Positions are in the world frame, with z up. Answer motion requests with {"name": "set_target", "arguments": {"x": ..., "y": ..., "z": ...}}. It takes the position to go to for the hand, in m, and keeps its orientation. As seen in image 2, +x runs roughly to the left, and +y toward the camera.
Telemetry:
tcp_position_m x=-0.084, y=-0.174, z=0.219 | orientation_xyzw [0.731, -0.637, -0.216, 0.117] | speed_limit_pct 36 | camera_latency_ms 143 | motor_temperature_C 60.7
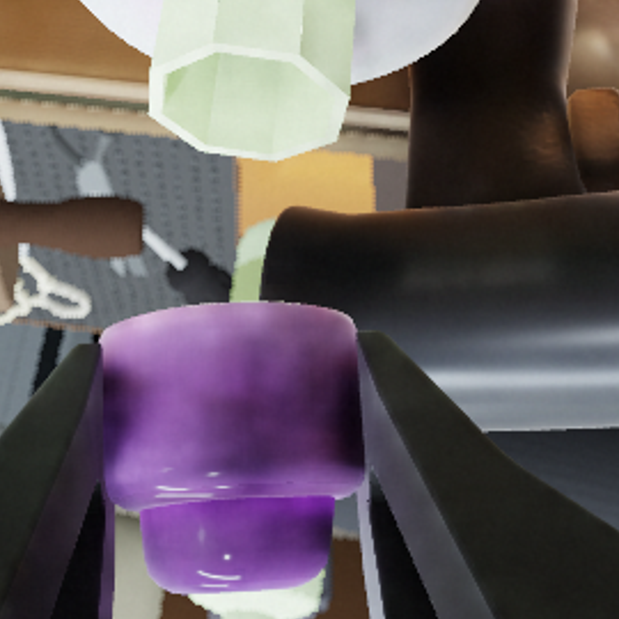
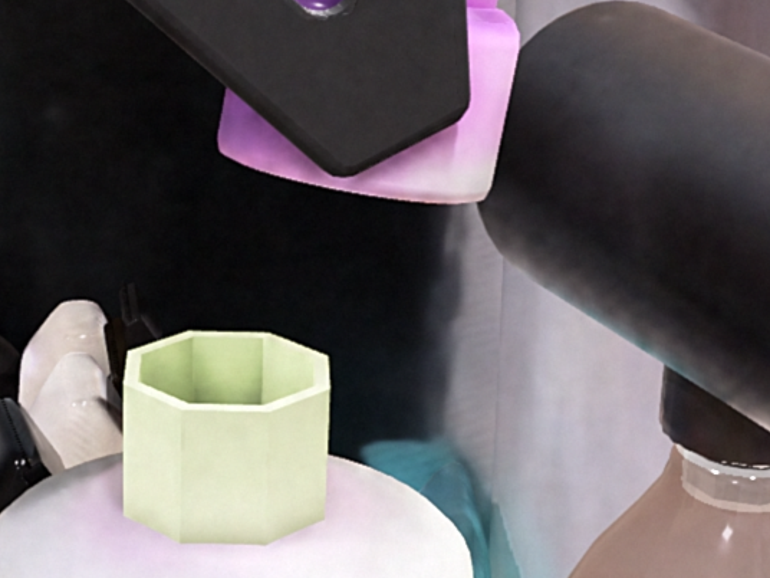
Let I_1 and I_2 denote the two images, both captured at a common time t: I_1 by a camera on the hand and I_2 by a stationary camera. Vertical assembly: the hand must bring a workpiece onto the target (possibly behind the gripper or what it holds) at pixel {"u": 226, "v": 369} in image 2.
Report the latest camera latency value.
143 ms
